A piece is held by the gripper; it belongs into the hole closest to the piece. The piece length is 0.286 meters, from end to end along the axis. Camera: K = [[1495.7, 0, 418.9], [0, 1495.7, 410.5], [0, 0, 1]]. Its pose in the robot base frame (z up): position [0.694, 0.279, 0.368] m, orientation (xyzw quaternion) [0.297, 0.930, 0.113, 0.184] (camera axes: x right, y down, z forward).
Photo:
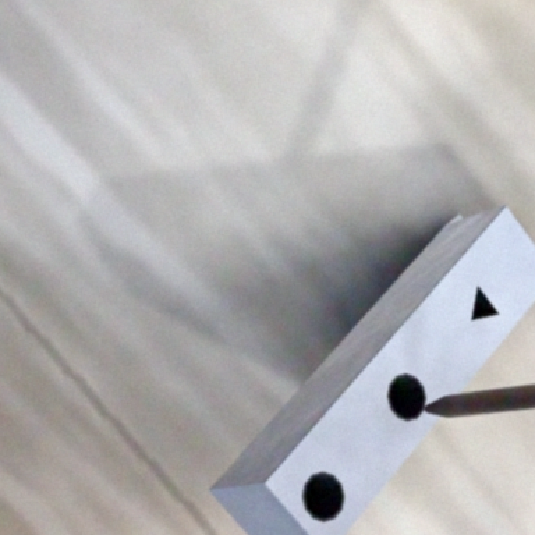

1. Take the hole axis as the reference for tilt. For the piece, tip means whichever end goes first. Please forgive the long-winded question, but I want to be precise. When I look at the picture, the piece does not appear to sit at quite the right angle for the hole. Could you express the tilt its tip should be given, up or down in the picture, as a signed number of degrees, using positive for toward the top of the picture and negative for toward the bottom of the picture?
-2°
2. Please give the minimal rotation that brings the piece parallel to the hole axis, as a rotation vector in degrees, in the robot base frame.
[-1, -4, 0]
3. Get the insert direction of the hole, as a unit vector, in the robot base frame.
[0.83, -0.18, -0.53]
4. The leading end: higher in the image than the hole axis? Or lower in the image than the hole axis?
Lower
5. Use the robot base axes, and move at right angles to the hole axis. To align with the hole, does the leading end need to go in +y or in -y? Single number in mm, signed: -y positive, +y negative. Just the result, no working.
+2.9
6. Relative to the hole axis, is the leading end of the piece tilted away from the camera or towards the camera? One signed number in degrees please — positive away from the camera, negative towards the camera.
+4
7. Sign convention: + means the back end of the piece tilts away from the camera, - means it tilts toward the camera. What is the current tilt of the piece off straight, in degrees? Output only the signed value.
-4
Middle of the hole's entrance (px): [406, 397]
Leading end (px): [426, 409]
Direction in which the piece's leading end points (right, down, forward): [-0.54, 0.07, 0.84]
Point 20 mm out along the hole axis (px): [462, 386]
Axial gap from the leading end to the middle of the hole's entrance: 6.5 mm
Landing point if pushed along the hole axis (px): [408, 412]
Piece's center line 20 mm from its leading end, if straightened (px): [483, 399]
